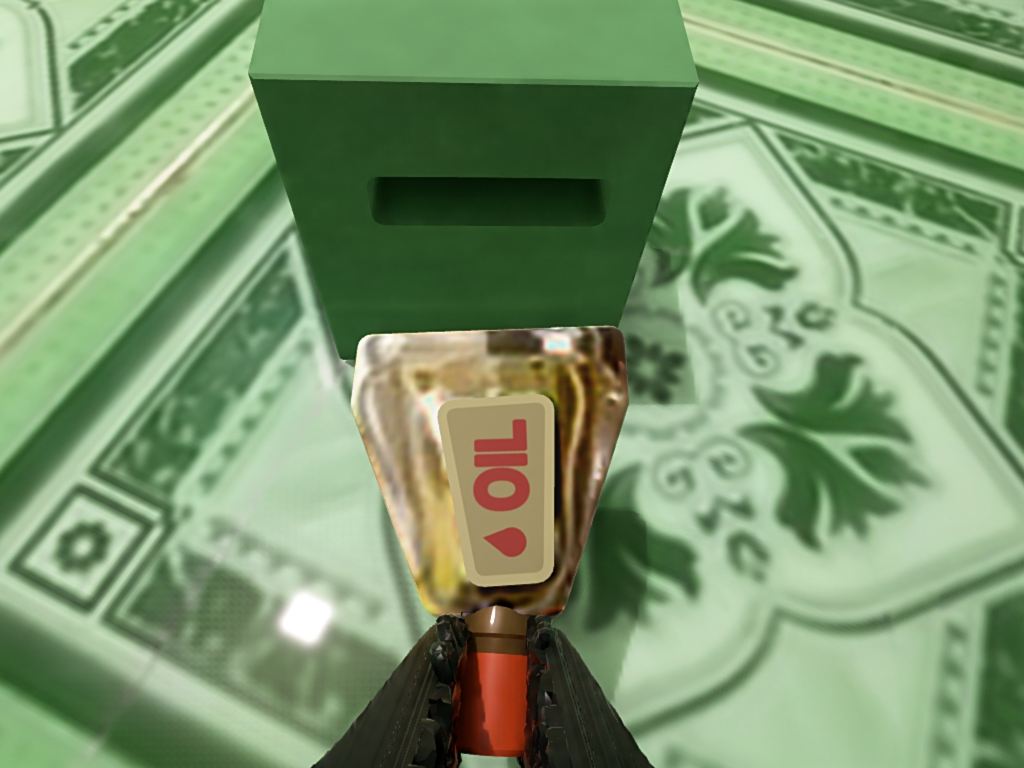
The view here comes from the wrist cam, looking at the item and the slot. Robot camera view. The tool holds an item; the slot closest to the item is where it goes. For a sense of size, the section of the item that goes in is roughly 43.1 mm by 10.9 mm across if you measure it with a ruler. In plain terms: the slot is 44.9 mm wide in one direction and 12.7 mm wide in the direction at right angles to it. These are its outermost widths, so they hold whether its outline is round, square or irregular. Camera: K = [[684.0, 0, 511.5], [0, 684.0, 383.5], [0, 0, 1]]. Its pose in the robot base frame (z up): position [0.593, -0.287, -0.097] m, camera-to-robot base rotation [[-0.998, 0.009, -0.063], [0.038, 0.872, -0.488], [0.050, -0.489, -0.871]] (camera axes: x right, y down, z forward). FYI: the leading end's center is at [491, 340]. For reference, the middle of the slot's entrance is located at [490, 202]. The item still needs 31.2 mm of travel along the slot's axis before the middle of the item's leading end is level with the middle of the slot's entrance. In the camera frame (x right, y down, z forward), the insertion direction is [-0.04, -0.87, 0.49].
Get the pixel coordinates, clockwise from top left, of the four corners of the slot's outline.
[364, 176], [614, 178], [603, 226], [373, 225]
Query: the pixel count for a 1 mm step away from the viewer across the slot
3.8
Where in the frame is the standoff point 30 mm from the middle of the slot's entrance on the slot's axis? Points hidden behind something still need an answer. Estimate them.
[494, 336]
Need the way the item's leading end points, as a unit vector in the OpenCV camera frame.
[-0.04, -0.91, 0.40]
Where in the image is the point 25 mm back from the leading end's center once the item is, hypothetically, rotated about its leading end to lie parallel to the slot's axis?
[495, 484]
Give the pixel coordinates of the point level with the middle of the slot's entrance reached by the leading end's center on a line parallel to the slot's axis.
[487, 200]
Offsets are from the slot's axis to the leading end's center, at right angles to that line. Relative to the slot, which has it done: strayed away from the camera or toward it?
toward
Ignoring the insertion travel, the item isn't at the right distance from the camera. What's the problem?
It's too close to the camera.
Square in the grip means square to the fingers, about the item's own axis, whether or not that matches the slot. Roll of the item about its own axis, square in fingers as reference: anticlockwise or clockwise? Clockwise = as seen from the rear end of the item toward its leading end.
anticlockwise
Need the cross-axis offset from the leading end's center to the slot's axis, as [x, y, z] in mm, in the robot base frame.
[-0.5, 0.0, -0.6]
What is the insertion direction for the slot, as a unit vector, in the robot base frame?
[0.00, -1.00, 0.00]
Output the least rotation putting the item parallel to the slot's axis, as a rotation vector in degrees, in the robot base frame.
[5, 0, 0]
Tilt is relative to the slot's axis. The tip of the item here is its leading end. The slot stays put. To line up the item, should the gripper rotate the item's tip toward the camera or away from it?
Rotate the tip 5° away from the camera.
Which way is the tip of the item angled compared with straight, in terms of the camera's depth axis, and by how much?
Toward the camera, 5°
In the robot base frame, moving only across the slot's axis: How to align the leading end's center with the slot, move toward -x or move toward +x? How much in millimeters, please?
-x, 0.5 mm
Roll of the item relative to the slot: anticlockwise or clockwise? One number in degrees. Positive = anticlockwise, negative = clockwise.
3
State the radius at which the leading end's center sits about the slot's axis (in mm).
0.8 mm
